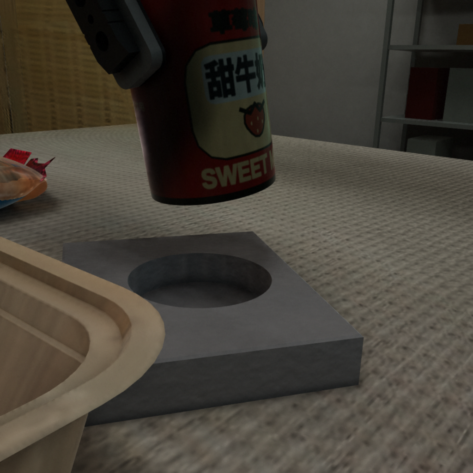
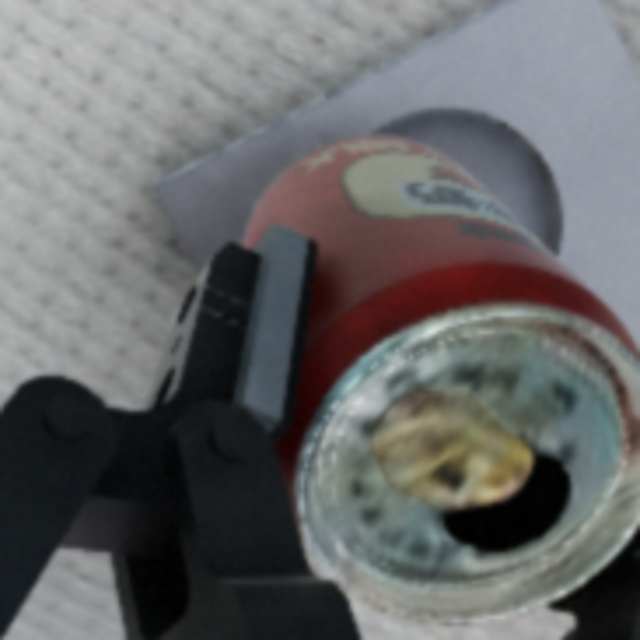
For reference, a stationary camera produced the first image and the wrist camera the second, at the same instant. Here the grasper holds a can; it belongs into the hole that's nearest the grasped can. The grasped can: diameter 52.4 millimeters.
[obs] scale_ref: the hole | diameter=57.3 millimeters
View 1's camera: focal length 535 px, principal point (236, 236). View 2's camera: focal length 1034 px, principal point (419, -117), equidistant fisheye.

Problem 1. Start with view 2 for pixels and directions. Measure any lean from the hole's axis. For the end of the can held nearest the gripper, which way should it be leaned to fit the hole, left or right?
left
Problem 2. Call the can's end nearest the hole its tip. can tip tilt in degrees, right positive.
-4
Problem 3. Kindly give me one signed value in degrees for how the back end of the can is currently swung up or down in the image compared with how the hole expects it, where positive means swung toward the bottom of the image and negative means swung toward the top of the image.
+8°
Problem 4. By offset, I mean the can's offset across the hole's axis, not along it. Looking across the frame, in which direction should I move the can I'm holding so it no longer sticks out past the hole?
To the right.
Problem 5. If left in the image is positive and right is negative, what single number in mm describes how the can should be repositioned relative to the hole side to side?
-21 mm
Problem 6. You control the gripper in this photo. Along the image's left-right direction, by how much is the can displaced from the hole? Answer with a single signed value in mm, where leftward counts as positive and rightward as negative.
+21 mm
